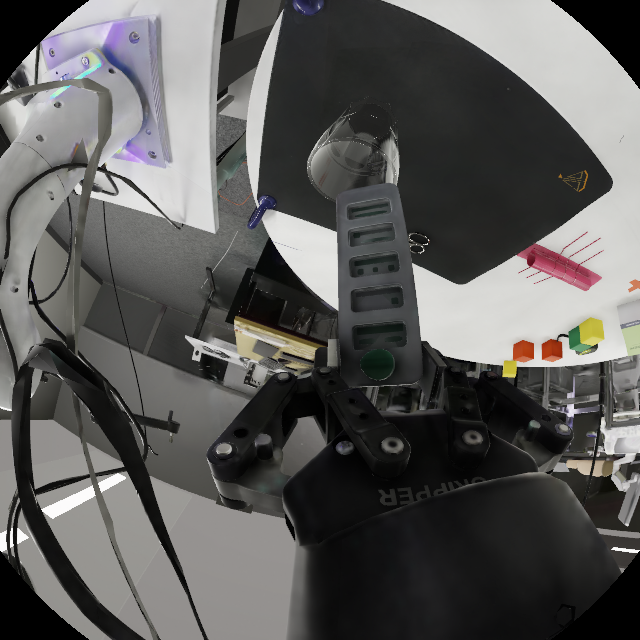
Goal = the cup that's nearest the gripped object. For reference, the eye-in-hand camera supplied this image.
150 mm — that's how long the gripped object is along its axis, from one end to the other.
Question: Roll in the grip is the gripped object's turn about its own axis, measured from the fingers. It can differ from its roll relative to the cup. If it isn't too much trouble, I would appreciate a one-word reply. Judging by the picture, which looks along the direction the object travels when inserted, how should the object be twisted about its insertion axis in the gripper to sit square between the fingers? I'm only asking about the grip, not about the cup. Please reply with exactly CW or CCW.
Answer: CW

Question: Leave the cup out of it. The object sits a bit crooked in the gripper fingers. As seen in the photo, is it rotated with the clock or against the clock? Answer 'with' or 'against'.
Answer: against

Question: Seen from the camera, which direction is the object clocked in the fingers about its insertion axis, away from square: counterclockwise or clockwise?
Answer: counterclockwise

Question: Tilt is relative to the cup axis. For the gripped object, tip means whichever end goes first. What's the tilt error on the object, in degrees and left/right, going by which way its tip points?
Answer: 14° left

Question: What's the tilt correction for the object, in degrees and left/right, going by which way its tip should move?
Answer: 14° right

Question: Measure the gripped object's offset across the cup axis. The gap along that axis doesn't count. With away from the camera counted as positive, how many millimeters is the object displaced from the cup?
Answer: -4.8 mm

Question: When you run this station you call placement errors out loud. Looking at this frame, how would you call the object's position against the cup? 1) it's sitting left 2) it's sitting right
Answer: 2

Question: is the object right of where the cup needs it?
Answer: yes

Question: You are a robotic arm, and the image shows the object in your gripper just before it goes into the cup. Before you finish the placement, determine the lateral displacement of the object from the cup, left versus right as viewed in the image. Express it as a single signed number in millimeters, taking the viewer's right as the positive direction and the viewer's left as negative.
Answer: +14.7 mm
